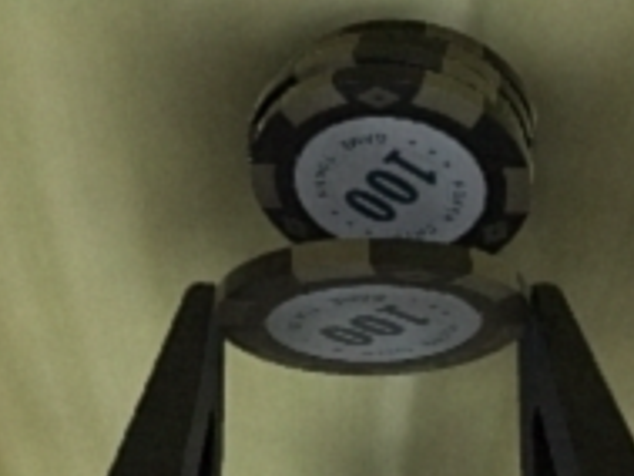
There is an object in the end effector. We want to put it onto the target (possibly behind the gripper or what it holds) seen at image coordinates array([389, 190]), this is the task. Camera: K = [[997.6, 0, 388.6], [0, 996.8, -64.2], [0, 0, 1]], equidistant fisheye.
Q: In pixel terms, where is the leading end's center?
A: (372, 304)
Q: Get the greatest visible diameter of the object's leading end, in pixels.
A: 316 px
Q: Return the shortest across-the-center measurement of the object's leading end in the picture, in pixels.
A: 119 px
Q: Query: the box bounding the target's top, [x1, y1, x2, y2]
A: [250, 78, 533, 282]
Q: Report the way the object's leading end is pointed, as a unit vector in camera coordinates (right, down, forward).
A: [-0.02, -0.72, 0.69]
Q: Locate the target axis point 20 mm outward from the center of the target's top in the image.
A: (371, 300)
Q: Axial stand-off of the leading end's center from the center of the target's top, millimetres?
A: 19.4 mm
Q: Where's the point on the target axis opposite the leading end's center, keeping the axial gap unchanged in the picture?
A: (372, 296)
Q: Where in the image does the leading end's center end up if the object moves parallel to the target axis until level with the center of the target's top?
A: (389, 198)
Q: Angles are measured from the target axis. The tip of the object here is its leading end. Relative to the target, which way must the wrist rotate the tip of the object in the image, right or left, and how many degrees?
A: Right, 9 degrees
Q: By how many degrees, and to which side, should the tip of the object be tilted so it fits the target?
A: 9° to the right
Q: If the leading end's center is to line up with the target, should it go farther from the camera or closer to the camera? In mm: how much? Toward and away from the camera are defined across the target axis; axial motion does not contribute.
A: Closer, 1.7 mm
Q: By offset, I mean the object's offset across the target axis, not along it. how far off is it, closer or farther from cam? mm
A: farther, 1.7 mm
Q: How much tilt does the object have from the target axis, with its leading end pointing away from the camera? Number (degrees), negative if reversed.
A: -15
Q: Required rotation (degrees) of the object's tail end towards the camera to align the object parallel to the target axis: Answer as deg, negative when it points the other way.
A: 15
